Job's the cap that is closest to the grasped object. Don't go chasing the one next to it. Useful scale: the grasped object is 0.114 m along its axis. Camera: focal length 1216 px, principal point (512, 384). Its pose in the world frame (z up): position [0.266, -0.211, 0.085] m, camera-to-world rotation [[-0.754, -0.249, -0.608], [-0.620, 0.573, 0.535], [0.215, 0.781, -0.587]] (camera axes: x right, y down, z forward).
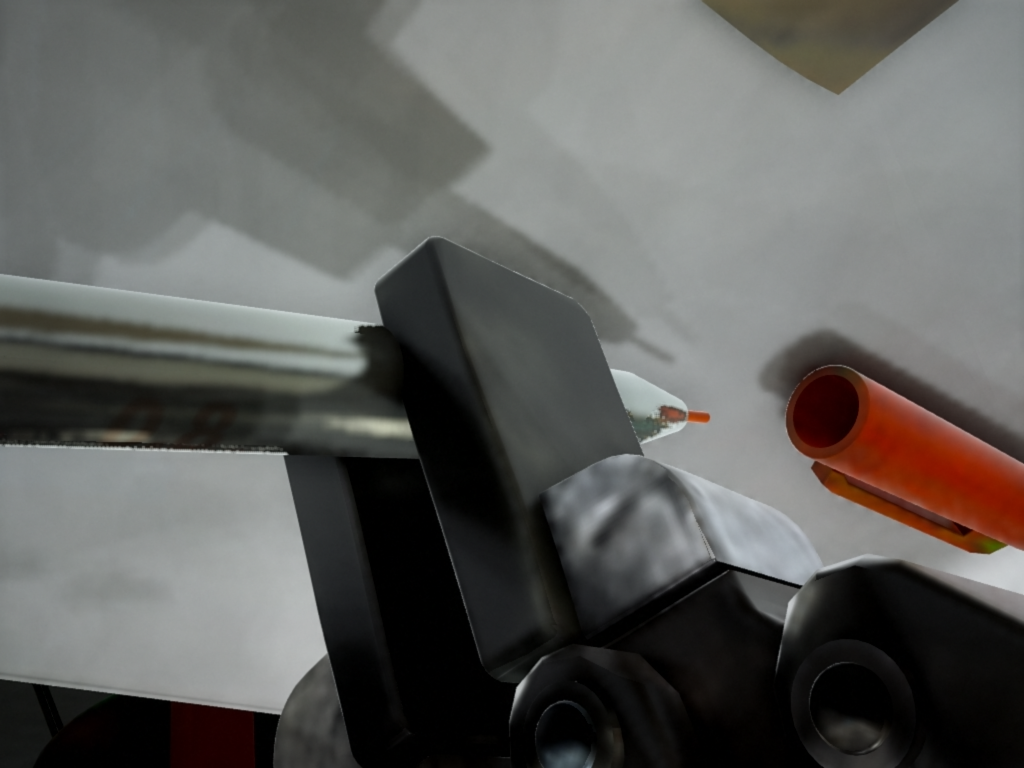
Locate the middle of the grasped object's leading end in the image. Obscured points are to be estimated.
(705, 417)

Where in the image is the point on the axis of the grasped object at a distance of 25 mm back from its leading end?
(594, 408)

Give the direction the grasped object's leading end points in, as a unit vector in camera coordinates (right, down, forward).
[0.59, 0.06, 0.80]

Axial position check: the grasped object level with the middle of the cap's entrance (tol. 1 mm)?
no

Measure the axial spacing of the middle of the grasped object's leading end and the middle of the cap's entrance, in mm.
15

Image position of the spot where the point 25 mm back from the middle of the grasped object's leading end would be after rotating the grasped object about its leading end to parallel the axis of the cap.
(561, 354)

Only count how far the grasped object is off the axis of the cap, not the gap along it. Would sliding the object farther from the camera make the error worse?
Yes

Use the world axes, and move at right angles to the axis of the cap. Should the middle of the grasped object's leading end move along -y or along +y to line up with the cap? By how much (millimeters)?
8 mm -y

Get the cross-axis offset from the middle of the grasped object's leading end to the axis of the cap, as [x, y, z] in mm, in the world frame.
[-0.5, -8.1, -0.5]

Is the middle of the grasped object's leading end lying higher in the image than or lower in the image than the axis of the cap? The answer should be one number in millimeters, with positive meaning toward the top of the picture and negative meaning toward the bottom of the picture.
-7

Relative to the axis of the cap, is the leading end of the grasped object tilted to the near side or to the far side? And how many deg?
16.4° to the far side

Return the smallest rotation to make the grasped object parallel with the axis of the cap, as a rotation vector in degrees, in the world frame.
[1, 18, 3]

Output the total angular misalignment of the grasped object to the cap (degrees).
18.3
